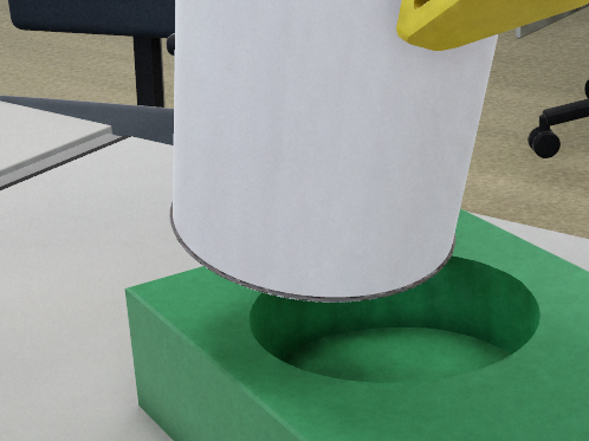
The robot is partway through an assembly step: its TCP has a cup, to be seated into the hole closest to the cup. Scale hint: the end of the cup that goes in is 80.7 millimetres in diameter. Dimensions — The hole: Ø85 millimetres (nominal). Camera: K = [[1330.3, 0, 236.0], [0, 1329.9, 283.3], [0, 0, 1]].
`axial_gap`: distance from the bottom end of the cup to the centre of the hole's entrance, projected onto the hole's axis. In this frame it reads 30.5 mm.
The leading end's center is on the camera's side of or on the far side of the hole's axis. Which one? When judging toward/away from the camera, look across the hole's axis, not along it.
camera's side
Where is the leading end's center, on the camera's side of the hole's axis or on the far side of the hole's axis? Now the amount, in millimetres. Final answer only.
camera's side, 6 mm
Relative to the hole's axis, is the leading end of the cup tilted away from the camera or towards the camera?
away
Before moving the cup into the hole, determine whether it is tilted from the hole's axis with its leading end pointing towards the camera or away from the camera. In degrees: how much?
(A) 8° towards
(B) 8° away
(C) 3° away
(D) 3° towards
B
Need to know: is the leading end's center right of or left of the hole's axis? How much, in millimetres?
left, 22 mm
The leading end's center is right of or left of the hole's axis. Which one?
left
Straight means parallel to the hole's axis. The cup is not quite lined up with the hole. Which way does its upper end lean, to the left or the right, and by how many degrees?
To the right, 8°
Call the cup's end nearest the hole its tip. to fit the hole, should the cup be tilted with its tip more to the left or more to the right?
right
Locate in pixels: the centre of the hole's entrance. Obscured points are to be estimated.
(392, 310)
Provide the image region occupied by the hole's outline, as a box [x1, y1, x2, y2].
[249, 252, 539, 382]
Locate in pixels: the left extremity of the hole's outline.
(248, 315)
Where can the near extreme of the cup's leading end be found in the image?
(307, 305)
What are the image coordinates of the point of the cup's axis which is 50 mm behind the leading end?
(330, 61)
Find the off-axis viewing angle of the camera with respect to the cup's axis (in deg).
59°
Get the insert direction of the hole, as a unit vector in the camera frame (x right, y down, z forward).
[0.07, 0.90, 0.43]
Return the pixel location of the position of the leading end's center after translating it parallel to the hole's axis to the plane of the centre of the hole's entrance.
(316, 322)
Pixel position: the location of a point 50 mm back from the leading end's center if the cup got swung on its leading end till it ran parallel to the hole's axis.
(302, 52)
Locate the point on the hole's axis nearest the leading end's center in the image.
(390, 214)
